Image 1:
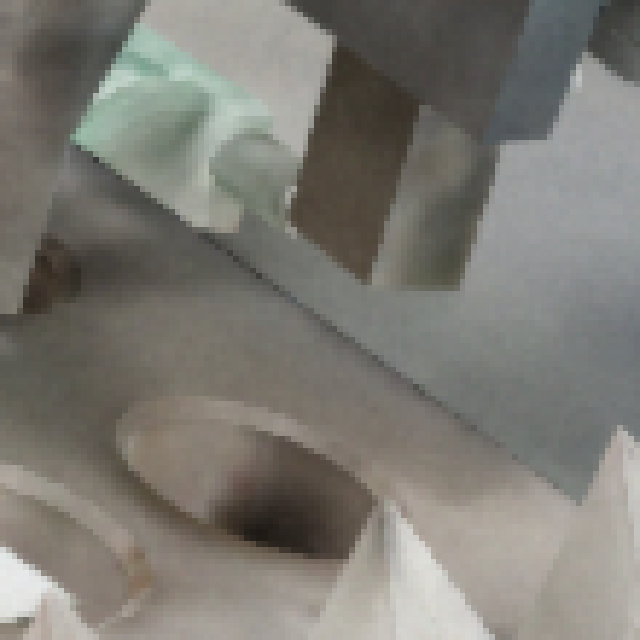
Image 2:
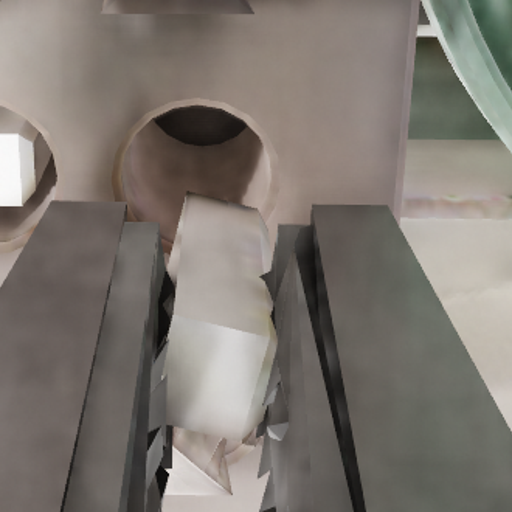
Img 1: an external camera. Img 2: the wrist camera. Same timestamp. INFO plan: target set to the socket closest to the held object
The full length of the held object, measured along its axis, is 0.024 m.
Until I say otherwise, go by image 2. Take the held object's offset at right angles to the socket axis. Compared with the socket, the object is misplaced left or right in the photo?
Right
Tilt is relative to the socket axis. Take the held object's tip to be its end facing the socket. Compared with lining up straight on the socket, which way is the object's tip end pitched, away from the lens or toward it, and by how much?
Away from the lens, 4°
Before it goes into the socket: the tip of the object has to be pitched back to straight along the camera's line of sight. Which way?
Toward the lens
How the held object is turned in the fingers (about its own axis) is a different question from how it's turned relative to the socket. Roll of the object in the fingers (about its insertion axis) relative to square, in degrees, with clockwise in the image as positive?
14°
